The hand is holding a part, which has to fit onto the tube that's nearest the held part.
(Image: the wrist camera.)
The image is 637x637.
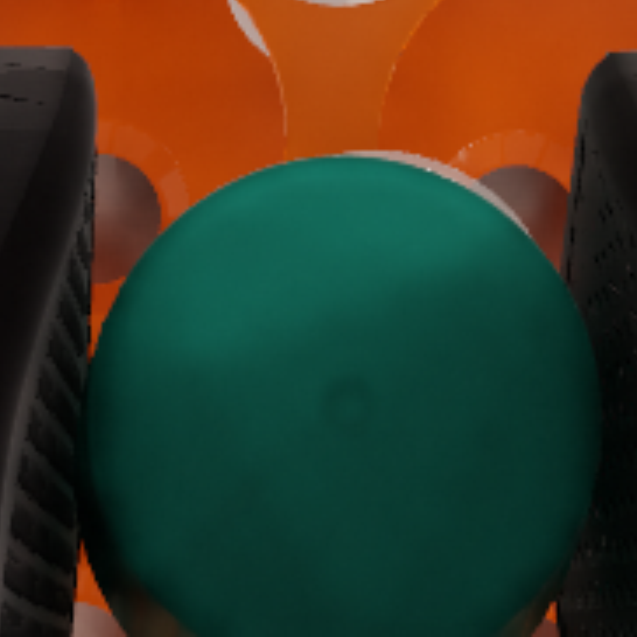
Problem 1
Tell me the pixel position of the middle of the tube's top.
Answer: (376, 338)

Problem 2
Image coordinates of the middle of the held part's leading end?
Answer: (331, 463)

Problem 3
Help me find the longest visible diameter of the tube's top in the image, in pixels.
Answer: 387

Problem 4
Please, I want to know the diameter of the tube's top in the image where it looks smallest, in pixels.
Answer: 370

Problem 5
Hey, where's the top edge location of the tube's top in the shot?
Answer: (377, 147)

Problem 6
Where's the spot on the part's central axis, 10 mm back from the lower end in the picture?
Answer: (345, 409)

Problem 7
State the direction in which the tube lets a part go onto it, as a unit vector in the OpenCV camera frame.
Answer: [-0.08, 0.32, 0.94]

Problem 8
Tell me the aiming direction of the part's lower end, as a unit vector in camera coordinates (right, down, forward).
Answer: [-0.09, 0.48, 0.87]

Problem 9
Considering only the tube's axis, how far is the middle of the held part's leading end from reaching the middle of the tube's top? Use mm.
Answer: Unclear from nearly end-on: about 0 to 9 mm. A look from the side would settle it.

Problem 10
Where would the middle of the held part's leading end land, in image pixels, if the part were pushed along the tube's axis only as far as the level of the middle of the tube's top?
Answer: (327, 465)

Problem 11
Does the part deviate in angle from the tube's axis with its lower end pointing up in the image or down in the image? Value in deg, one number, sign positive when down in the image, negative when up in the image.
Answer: 10.0

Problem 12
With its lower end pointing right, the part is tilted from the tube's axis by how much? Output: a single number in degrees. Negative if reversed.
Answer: -0.6

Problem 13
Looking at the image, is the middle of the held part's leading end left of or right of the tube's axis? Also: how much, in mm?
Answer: 2.0 mm left

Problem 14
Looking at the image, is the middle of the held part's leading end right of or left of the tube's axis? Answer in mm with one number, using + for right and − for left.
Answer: -2.0

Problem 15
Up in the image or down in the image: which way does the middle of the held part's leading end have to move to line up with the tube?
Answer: Up

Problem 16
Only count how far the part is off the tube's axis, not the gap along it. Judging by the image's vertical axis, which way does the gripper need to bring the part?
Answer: Up
